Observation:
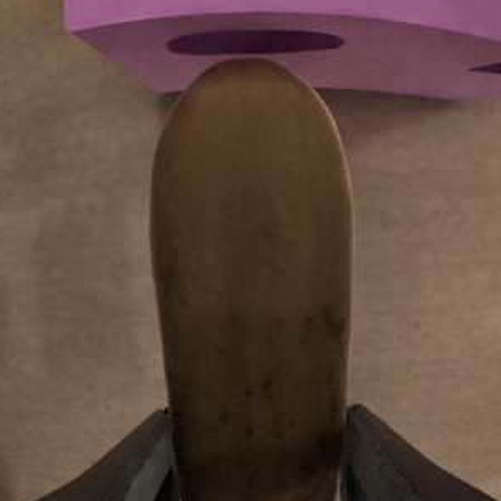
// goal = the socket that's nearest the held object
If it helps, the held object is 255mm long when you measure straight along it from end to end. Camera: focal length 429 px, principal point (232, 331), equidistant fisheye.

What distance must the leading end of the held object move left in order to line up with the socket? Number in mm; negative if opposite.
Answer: -2
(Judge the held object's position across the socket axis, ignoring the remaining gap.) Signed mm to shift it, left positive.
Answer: -2 mm
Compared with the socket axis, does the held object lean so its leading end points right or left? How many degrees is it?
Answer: 0 deg
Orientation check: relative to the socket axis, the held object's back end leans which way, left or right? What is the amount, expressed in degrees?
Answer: 0 deg
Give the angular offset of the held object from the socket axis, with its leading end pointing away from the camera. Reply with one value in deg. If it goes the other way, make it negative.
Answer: 3
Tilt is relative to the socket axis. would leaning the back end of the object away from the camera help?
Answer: yes
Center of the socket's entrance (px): (255, 43)
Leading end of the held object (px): (244, 58)
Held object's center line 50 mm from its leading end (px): (255, 320)
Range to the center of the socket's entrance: 8.5 cm
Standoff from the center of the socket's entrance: 3 mm
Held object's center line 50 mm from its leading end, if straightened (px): (253, 315)
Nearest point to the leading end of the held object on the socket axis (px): (256, 59)
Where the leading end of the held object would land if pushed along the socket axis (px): (244, 41)
